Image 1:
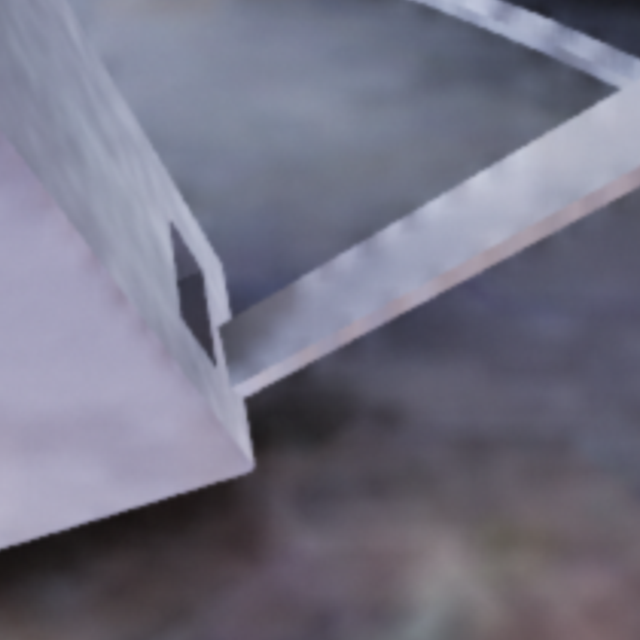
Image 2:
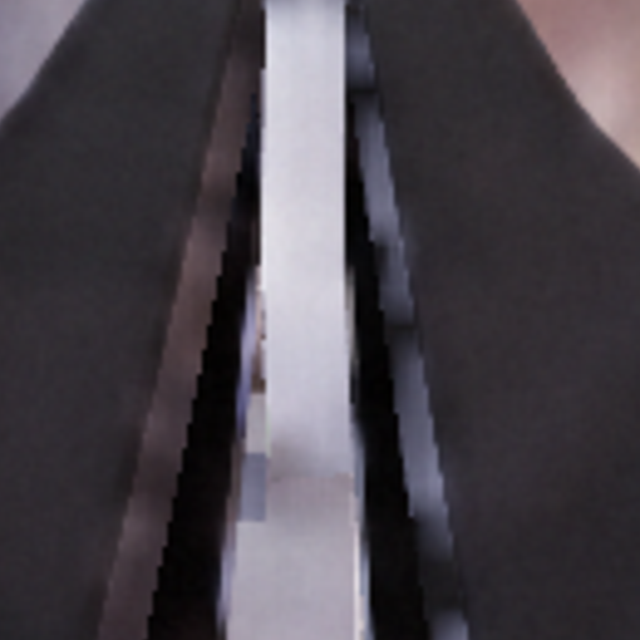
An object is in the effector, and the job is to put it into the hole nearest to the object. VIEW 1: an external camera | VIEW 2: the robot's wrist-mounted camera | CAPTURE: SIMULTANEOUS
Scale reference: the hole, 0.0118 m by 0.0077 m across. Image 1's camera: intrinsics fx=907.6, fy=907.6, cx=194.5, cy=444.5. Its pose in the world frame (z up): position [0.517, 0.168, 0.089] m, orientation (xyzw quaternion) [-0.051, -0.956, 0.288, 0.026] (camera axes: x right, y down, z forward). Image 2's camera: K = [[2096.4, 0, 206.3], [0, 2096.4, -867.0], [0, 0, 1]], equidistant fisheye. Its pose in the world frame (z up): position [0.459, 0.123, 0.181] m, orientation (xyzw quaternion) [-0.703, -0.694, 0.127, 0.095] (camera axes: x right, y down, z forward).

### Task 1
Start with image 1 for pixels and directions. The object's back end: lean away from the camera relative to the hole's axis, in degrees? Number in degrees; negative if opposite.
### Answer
-10
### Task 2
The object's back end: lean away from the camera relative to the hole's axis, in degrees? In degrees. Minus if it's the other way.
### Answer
-10
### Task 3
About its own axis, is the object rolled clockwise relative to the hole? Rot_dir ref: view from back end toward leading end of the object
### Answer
No
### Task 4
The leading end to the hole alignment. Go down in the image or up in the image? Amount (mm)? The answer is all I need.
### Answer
Up, 6.5 mm
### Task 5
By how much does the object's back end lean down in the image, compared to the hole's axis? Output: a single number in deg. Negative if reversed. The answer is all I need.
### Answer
-9
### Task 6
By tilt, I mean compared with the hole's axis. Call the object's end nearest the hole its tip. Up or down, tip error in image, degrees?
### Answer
Down 9°
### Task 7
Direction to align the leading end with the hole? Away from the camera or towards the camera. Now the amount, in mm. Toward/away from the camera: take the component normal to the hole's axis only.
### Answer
Away, 6.6 mm
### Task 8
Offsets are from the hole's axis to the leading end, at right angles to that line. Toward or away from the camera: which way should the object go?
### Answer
Away from the camera
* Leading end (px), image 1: (231, 361)
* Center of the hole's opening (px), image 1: (192, 292)
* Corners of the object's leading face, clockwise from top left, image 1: (217, 326), (230, 336), (245, 397), (231, 388)
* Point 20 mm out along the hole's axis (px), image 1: (419, 207)
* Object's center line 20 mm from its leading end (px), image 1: (464, 235)
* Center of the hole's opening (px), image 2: (181, 484)
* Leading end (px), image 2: (312, 465)
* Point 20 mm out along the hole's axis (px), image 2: (176, 275)
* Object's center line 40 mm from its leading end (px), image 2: (316, 92)
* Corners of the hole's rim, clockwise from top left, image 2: (103, 447), (266, 451), (264, 521), (93, 517)
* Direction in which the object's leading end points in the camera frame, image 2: [0.03, 0.94, 0.34]
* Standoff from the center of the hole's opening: 2.6 mm
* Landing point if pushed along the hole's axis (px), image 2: (311, 491)
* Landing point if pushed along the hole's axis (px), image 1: (201, 372)
